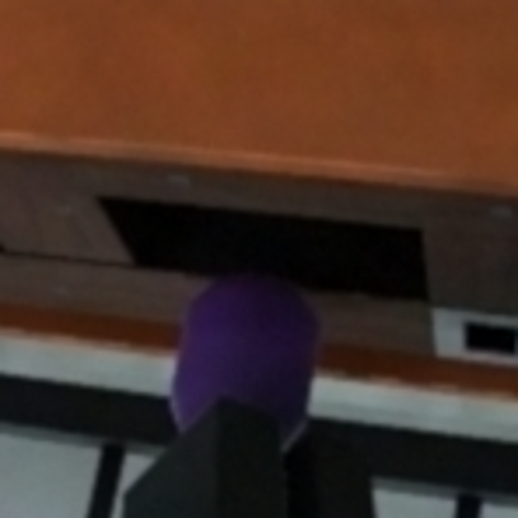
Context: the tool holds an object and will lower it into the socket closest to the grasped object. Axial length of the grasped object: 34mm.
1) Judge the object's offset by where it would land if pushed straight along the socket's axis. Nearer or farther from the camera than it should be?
farther
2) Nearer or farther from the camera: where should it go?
nearer
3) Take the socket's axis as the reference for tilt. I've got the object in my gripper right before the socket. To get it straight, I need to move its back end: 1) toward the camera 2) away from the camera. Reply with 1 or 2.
2
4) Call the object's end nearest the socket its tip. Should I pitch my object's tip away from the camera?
No.
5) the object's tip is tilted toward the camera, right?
no
